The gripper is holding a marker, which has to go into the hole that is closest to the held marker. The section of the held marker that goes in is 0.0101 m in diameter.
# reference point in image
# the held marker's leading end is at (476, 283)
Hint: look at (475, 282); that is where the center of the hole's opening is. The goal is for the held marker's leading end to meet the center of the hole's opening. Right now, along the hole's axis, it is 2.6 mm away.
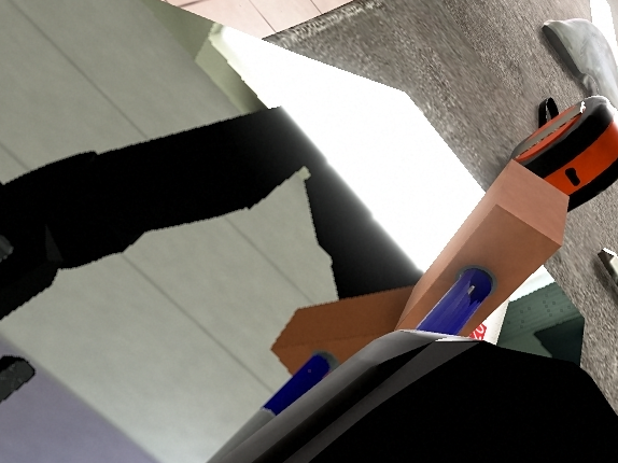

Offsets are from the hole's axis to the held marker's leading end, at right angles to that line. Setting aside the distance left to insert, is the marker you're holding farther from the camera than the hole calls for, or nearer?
Nearer
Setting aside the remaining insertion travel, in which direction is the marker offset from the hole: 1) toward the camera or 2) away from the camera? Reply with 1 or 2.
1
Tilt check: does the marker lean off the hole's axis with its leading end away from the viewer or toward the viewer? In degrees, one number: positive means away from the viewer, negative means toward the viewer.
+4
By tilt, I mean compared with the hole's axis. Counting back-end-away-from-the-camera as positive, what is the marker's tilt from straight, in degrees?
-4 degrees
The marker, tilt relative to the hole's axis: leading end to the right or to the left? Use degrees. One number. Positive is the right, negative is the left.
+13
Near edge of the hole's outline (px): (480, 269)
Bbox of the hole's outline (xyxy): [459, 268, 493, 295]
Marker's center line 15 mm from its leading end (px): (456, 308)
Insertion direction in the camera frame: [0.33, -0.68, 0.65]
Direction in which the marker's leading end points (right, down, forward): [0.53, -0.55, 0.65]
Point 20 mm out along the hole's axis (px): (462, 324)
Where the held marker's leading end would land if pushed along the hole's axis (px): (478, 278)
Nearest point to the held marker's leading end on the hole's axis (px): (474, 287)
